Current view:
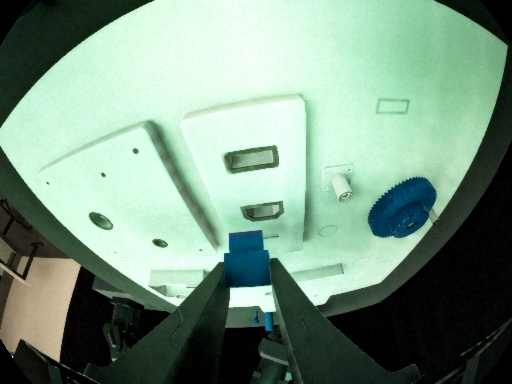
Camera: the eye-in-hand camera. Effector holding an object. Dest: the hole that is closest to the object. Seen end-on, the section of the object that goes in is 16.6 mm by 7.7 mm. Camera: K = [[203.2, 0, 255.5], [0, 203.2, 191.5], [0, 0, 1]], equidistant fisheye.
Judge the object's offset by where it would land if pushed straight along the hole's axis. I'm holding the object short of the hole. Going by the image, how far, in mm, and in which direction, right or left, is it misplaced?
9.3 mm, left
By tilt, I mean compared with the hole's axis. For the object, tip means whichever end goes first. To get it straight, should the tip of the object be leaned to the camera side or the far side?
Lean it 16° to the far side.
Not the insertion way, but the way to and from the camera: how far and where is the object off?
3.6 mm too close to the camera
